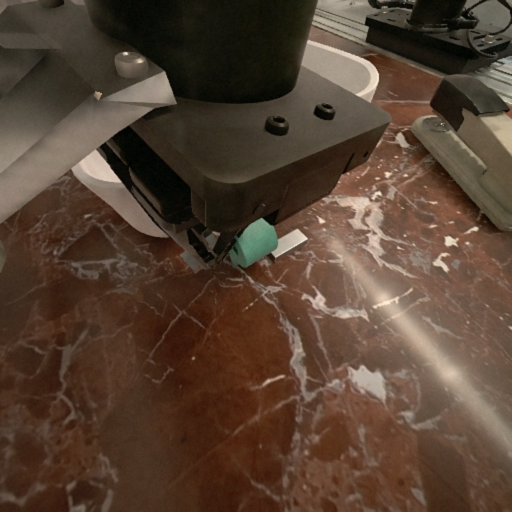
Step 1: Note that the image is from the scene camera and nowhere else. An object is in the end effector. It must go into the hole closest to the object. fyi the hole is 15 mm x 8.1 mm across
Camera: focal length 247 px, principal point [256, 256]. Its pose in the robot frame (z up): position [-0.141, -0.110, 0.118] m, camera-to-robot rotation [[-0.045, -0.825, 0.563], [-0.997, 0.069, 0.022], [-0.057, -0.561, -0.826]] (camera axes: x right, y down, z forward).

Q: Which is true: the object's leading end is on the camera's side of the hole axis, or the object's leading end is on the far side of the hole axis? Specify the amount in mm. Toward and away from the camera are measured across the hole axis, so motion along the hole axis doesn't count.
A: Can't tell exactly from this view: probably between 7.0 mm to the camera's side and 5.0 mm to the far side. A closer look or another angle would help.
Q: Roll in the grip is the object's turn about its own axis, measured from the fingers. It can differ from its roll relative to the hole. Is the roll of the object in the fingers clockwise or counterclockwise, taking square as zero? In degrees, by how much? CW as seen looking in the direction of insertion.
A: 8° clockwise
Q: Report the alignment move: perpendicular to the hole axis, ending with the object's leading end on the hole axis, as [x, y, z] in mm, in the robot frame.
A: [-5.1, -3.2, -0.6]
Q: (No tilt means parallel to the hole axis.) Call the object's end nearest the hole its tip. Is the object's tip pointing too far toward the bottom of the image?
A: No
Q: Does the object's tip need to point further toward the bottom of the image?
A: Yes
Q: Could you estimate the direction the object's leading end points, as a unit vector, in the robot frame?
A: [0.65, -0.76, 0.02]
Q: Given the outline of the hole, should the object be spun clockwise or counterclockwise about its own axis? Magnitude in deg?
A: 2° counterclockwise
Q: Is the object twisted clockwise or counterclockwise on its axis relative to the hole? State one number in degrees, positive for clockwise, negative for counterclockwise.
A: 2
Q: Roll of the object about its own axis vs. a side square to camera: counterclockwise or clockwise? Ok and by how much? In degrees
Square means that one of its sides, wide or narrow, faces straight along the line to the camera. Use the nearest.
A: 22° counterclockwise
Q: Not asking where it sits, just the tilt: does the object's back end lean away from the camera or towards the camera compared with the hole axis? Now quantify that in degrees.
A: 4° towards
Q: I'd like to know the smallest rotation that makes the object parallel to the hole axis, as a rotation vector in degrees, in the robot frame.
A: [1, 1, -9]
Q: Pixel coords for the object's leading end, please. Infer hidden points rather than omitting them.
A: [218, 242]
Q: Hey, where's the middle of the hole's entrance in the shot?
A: [231, 244]
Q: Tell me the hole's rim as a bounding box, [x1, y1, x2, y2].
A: [224, 232, 237, 256]
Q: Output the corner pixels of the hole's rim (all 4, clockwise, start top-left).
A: [224, 232], [237, 250], [237, 256], [225, 238]
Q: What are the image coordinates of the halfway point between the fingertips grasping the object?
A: [204, 254]
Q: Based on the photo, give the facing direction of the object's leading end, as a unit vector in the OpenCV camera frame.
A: [0.73, -0.60, 0.33]
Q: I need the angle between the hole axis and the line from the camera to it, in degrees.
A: 77
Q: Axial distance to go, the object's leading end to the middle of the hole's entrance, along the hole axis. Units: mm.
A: 6.2 mm
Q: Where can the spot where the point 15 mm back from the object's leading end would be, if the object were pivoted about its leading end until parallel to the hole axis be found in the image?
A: [196, 253]
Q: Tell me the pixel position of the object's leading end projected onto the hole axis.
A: [222, 248]
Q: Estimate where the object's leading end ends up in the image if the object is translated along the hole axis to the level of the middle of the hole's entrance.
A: [226, 237]
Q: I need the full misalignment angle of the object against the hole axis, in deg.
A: 9
